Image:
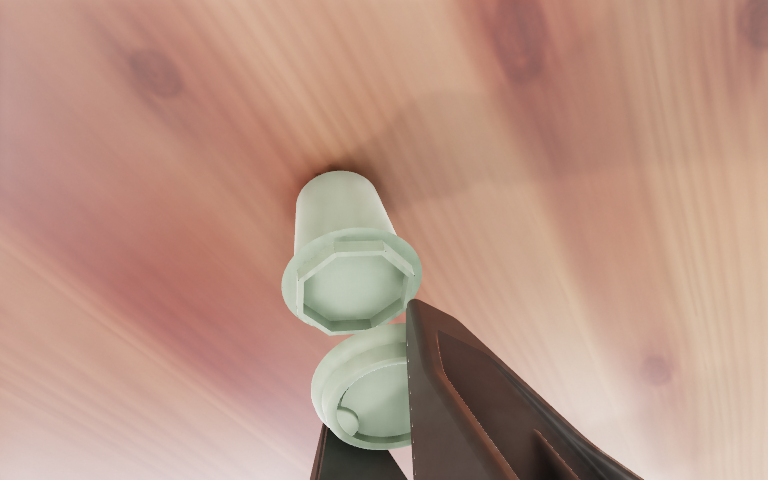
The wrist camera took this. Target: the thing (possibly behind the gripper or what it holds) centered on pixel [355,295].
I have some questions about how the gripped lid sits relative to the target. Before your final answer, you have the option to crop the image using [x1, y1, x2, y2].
[240, 210, 510, 480]
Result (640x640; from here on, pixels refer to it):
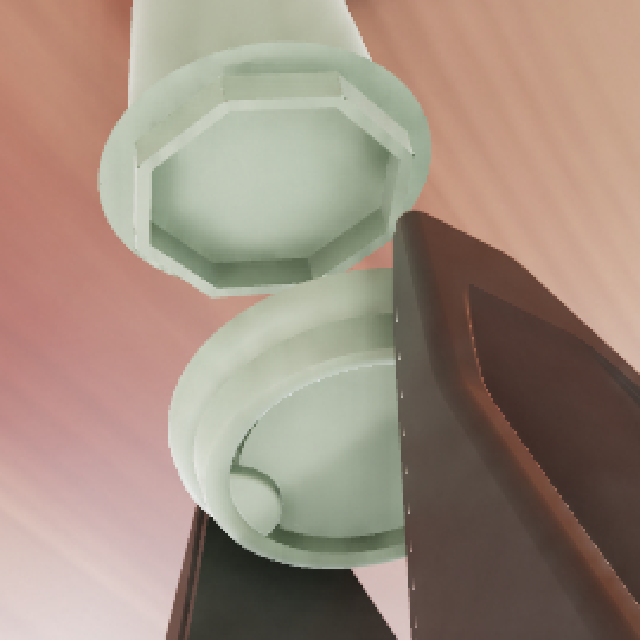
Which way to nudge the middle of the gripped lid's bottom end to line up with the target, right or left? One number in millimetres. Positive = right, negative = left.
-4
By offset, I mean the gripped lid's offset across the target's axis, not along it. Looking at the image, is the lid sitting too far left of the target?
No
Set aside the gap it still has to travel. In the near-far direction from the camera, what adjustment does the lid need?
Move it nearer the camera.
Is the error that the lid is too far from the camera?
Yes
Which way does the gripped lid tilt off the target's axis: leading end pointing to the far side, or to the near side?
Far side
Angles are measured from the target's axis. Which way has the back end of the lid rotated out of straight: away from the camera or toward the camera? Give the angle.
Toward the camera, 4°
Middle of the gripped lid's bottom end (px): [357, 405]
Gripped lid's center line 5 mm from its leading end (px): [367, 447]
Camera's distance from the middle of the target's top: 14.6 cm
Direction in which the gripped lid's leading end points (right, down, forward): [-0.17, -0.58, 0.80]
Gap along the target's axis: 22 mm
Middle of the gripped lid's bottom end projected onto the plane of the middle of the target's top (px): [319, 238]
